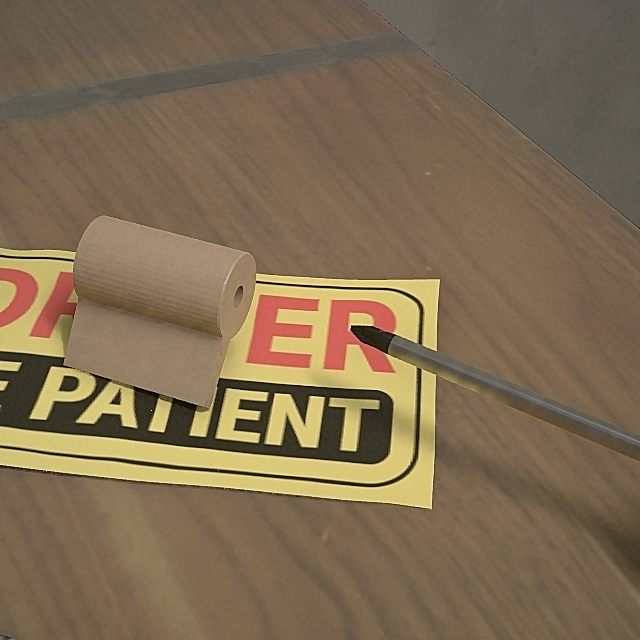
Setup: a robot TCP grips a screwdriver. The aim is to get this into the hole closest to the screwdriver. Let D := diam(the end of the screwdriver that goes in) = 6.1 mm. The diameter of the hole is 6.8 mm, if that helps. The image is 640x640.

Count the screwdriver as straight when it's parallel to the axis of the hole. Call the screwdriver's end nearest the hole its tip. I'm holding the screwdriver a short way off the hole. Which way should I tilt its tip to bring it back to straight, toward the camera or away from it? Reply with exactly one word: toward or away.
toward
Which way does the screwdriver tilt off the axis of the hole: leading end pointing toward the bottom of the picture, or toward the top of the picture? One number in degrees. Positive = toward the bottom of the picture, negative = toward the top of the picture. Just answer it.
-7
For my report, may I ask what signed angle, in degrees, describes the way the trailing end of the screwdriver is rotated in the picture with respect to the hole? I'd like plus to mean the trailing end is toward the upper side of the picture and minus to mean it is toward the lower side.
-7°
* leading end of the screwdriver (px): (351, 327)
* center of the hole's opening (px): (238, 296)
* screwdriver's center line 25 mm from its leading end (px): (428, 359)
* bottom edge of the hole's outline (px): (235, 308)
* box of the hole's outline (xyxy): [233, 285, 243, 308]
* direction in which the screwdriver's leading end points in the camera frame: [-0.82, -0.35, 0.45]
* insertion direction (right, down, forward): [-0.93, -0.25, 0.27]
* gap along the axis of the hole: 35 mm
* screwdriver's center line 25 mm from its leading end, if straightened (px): (436, 350)
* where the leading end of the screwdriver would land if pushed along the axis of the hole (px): (238, 296)
